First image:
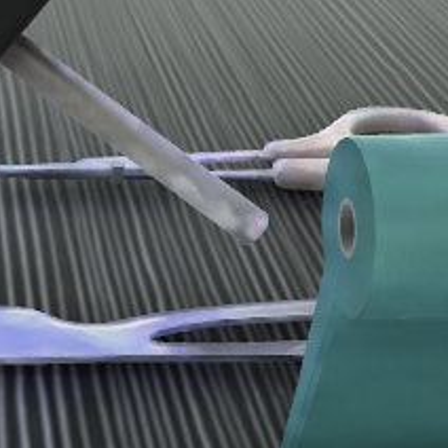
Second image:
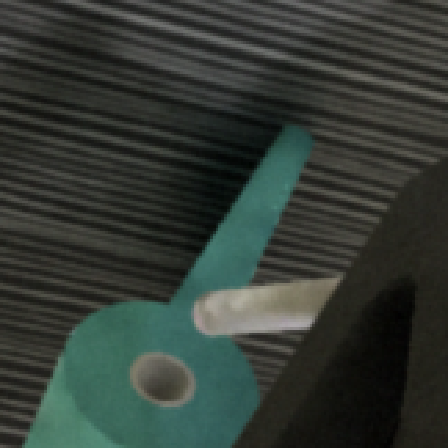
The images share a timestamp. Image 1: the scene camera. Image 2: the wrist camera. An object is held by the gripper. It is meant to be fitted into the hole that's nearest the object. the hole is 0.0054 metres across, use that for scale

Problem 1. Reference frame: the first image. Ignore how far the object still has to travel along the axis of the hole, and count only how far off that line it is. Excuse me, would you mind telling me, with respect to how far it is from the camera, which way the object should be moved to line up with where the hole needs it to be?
Nearer the camera
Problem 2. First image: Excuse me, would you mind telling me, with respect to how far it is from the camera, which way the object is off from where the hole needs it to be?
Too far from the camera
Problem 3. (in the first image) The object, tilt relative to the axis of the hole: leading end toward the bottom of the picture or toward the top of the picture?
Down
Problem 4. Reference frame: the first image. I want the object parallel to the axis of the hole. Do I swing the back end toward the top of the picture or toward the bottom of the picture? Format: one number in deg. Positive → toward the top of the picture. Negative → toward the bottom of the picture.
-36
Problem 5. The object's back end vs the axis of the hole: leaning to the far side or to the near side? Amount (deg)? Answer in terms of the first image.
Near side, 5°
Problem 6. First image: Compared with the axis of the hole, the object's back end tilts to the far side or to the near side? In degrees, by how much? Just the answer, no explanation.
Near side, 5°
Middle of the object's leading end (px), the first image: [259, 231]
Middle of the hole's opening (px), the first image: [347, 227]
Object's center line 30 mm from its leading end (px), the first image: [37, 68]
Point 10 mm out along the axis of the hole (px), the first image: [258, 230]
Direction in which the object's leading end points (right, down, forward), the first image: [0.79, 0.58, 0.21]
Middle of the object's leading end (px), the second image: [210, 313]
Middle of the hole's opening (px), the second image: [162, 379]
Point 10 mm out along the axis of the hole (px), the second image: [193, 314]
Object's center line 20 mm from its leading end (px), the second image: [310, 303]
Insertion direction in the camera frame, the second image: [-0.31, 0.69, 0.65]
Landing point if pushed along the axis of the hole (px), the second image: [181, 374]
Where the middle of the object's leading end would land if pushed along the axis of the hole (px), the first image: [341, 229]
